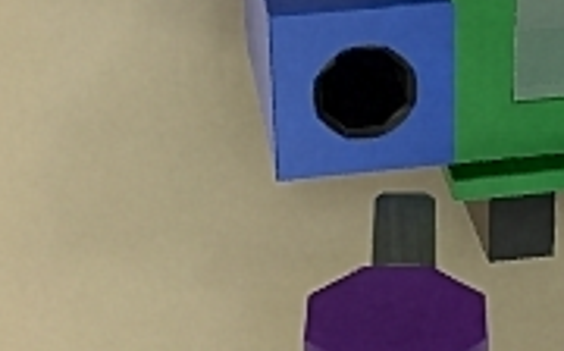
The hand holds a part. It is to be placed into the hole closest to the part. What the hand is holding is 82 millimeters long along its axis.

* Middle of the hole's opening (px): (365, 92)
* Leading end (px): (404, 211)
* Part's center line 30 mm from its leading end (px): (403, 343)
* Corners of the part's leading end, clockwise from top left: (377, 188), (431, 188), (431, 234), (378, 234)
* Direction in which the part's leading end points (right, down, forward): [0.00, -0.46, 0.89]
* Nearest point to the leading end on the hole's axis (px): (406, 210)
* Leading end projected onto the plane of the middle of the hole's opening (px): (363, 93)
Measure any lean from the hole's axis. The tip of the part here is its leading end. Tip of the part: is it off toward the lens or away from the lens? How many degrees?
Away from the lens, 4°
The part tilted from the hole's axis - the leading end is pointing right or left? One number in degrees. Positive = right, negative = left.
+10
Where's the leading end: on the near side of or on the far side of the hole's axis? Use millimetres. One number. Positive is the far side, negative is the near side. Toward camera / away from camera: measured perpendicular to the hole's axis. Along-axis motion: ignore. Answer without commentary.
+0.1
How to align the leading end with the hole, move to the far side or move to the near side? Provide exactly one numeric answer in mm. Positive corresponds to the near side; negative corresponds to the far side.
+0.1
